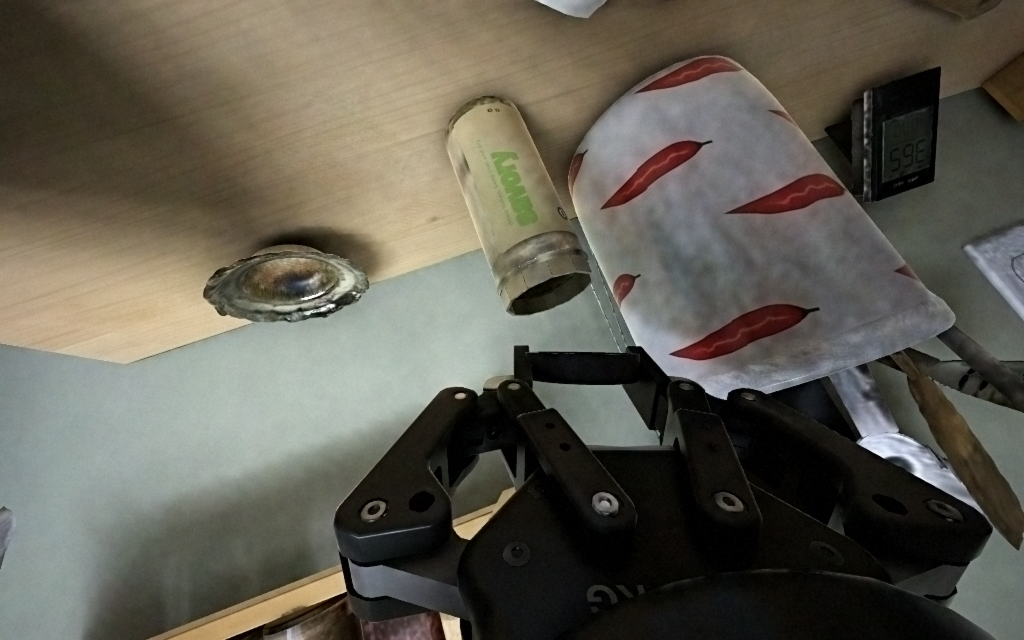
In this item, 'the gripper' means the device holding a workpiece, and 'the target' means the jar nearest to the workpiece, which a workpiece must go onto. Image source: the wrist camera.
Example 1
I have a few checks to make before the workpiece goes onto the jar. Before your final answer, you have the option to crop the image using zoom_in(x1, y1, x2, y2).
zoom_in(510, 220, 740, 450)
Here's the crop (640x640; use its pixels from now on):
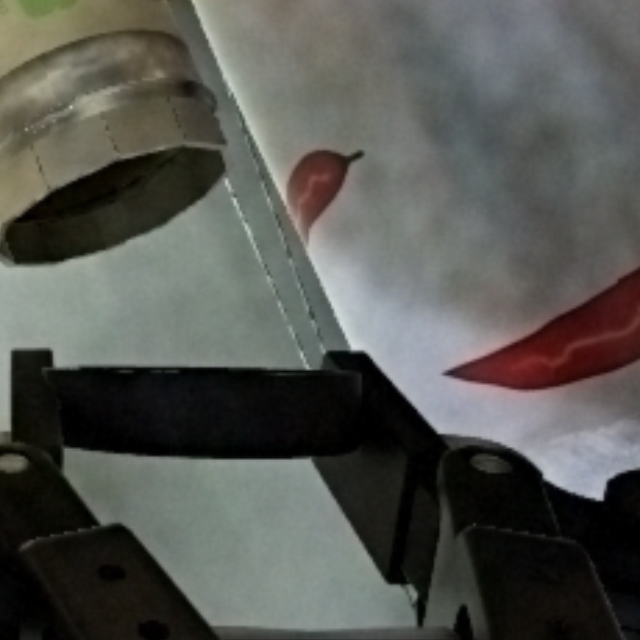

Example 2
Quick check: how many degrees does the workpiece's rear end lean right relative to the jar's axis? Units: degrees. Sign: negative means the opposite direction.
-22

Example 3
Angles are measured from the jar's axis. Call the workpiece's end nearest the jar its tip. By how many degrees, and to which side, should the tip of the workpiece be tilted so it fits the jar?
22° to the left

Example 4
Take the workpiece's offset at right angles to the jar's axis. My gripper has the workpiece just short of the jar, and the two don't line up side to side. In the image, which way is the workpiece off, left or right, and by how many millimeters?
Right, 3 mm

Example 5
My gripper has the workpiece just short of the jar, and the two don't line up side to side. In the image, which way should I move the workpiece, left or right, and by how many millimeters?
Left, 3 mm

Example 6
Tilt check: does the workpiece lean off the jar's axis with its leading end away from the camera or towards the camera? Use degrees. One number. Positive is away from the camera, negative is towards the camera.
-9

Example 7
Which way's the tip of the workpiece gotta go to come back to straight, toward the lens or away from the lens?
Away

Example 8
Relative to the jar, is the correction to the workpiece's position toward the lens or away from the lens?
Toward the lens

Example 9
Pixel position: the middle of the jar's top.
[112, 210]

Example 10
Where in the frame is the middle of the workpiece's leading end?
[196, 369]

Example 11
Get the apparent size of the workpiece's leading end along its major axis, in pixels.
318 px

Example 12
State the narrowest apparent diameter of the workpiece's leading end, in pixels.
5 px

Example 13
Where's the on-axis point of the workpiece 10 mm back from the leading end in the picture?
[196, 431]

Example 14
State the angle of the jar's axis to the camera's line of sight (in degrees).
71°

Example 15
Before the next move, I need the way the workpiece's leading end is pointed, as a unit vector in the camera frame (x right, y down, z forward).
[0.01, -1.00, 0.07]

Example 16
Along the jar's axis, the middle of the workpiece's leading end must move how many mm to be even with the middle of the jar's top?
30 mm

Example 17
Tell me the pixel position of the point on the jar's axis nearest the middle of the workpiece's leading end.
[179, 373]

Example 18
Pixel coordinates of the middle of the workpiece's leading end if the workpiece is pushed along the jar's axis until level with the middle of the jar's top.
[128, 207]
